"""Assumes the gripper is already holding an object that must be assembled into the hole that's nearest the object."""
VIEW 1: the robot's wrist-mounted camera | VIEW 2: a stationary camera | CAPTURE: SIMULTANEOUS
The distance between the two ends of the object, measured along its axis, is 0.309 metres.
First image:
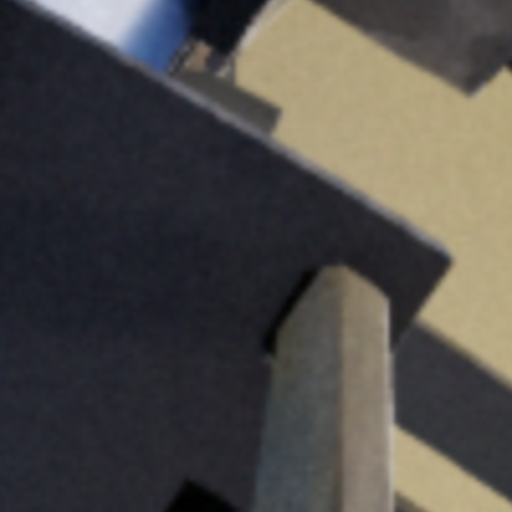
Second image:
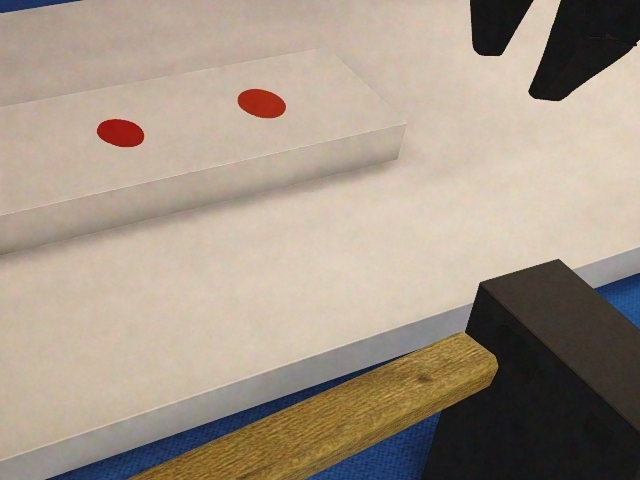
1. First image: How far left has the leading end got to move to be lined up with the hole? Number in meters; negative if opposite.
0.002
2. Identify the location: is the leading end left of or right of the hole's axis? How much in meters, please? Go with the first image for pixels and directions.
Right, 0.002 m
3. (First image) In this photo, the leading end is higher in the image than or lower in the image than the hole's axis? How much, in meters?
Higher, 0.003 m
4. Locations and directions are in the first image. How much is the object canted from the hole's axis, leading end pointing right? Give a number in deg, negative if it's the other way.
3
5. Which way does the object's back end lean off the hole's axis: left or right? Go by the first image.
Left
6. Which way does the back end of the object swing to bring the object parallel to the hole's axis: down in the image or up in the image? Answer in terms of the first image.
Up
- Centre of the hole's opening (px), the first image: (319, 330)
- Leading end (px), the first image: (333, 322)
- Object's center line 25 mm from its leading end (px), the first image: (329, 375)
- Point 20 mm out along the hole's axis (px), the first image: (322, 350)
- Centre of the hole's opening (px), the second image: (513, 355)
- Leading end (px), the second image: (474, 358)
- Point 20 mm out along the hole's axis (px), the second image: (459, 373)
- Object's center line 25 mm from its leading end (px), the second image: (414, 387)
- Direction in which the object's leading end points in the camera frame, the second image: [0.70, -0.26, 0.66]
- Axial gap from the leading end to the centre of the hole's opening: 0.012 m
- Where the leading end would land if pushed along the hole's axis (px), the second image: (505, 348)
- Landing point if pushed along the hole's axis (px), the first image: (331, 311)
